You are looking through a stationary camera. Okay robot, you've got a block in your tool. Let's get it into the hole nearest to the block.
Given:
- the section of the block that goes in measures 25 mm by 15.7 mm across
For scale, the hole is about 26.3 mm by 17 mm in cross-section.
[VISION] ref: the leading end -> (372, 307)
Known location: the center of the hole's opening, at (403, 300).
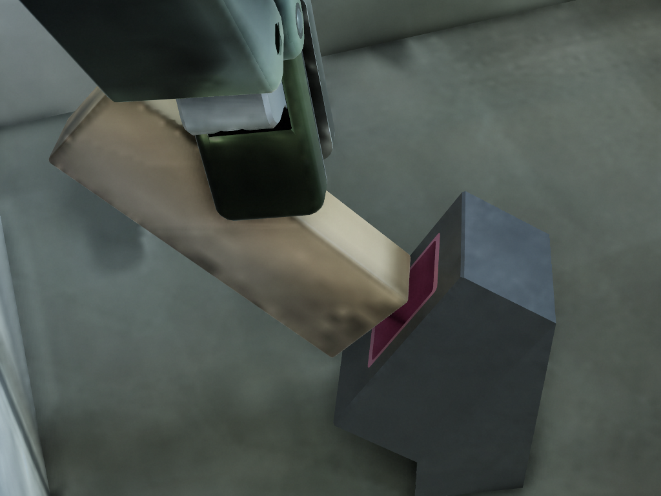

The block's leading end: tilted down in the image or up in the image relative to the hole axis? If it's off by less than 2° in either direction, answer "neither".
Down
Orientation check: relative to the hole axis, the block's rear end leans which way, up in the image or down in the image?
Up
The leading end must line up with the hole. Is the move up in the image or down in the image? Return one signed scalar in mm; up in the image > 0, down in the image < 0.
4
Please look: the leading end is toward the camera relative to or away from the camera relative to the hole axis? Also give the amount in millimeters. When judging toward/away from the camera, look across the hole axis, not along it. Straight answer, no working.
Toward, 3 mm
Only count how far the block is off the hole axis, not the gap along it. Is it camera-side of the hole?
Yes.
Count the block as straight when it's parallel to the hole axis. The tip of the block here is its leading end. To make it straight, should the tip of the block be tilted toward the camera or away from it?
The tip should be tilted 8.4° toward the camera.
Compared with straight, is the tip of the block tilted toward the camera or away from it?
The tip is tilted 8.4° away from the camera.
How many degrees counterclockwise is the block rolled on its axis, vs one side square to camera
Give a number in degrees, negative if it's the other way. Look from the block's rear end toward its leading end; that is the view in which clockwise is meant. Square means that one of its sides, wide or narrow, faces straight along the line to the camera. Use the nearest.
-35.4
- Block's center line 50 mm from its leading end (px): (191, 178)
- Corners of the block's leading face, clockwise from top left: (337, 313), (412, 254), (410, 301), (332, 360)
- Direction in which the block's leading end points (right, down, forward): [0.75, 0.55, 0.37]
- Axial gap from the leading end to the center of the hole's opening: 7 mm
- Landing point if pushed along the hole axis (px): (398, 320)
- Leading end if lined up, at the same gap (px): (377, 288)
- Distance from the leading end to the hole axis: 5 mm
